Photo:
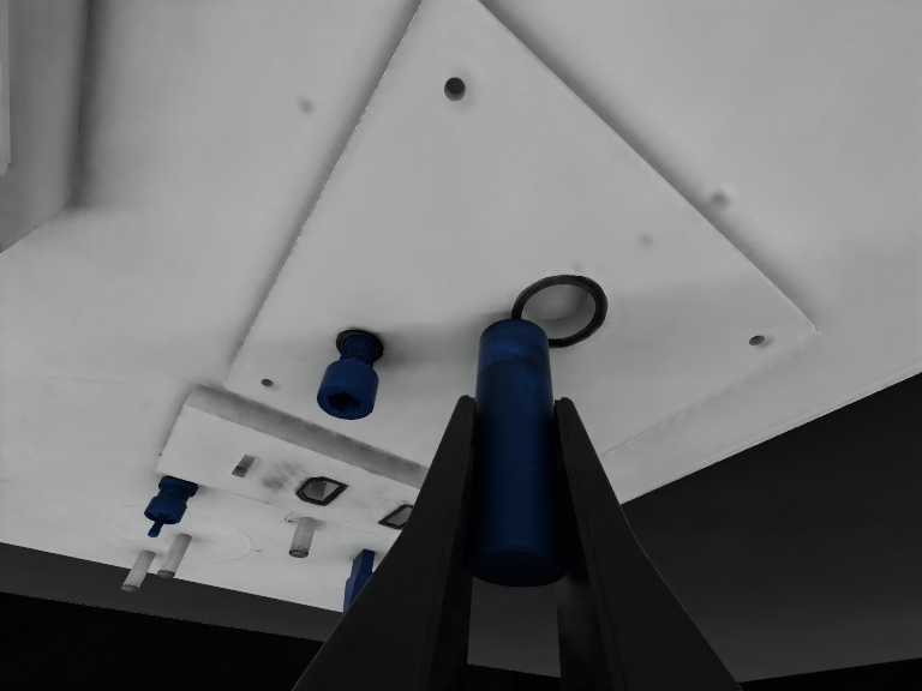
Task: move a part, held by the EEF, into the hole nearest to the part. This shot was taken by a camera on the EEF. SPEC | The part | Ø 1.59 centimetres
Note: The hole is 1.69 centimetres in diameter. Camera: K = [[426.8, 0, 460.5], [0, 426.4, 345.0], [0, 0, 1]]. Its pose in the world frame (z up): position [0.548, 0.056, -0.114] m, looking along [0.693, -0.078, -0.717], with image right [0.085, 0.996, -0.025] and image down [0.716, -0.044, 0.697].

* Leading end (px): (513,343)
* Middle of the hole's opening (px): (558,314)
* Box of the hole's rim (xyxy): [521, 284, 596, 340]
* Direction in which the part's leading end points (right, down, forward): [0.08, -0.69, 0.72]
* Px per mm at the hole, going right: 4.4
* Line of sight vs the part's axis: 43.4°
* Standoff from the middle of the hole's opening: 4.5 mm
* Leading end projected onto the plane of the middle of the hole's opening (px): (512,330)
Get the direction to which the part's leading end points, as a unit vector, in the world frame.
[0.01, 0.06, -1.00]
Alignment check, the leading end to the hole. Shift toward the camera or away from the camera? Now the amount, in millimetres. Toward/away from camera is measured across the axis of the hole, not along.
Toward, 2.7 mm
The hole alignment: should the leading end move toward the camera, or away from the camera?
Toward
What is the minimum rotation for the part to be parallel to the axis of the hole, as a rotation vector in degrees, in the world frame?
[-3, 1, 0]
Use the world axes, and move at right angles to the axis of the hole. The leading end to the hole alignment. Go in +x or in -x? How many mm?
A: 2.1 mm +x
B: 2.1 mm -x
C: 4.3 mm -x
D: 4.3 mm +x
C
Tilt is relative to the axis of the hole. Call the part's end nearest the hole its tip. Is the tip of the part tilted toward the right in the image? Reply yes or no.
yes
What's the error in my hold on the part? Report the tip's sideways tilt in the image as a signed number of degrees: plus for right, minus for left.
3.2°
